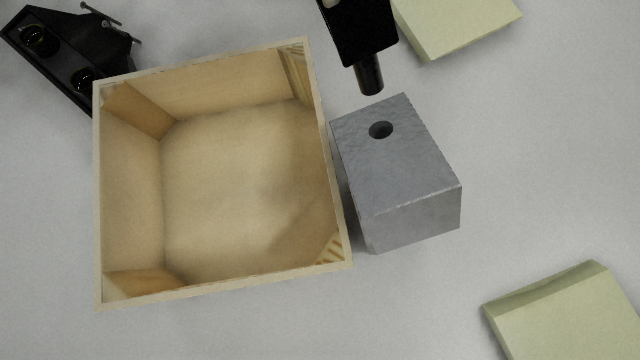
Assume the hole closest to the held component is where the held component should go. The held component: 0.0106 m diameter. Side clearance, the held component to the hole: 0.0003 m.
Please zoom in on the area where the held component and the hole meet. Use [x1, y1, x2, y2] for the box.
[310, 40, 440, 170]
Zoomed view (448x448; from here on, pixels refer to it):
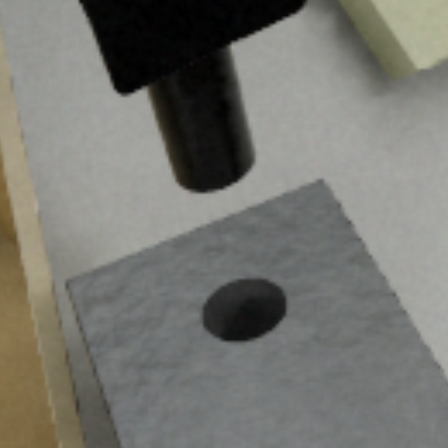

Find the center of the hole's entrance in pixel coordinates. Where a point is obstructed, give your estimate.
(243, 309)

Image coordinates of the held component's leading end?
(215, 164)

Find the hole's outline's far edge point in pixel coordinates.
(236, 280)

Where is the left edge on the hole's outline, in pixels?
(202, 320)

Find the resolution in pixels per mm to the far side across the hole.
5.5

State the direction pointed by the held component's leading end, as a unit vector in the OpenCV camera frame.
[0.34, 0.55, 0.76]

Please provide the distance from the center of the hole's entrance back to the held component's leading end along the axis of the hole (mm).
16.4

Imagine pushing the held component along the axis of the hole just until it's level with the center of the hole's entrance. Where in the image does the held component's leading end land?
(237, 257)

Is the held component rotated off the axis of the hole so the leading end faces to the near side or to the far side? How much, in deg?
0 degrees

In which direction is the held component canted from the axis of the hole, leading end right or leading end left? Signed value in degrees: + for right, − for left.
+2

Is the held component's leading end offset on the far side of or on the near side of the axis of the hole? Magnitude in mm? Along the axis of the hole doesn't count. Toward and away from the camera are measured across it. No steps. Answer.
9.9 mm to the far side
